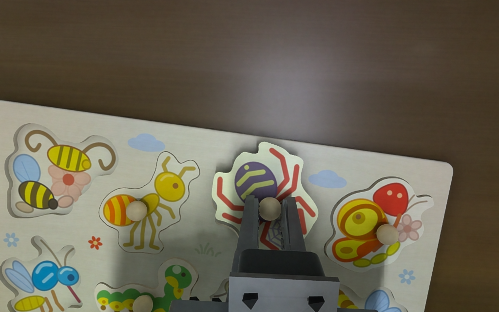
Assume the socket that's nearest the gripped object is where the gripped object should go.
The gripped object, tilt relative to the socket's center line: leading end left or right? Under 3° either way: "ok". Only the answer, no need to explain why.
ok
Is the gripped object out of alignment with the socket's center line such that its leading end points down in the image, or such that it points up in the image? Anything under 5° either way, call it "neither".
Down
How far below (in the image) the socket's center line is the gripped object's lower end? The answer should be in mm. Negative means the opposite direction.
-10.5
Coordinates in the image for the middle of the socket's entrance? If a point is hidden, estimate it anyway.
(260, 207)
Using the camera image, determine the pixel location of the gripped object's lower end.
(266, 199)
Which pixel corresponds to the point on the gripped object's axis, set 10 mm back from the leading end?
(266, 201)
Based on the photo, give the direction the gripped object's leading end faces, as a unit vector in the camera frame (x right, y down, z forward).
[0.01, 0.01, 1.00]
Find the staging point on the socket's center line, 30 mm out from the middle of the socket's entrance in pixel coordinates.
(260, 222)
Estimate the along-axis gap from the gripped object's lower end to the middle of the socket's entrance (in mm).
19.9
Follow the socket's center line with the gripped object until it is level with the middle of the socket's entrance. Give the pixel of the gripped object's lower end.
(265, 191)
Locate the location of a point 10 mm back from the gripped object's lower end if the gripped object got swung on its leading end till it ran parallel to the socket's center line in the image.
(266, 203)
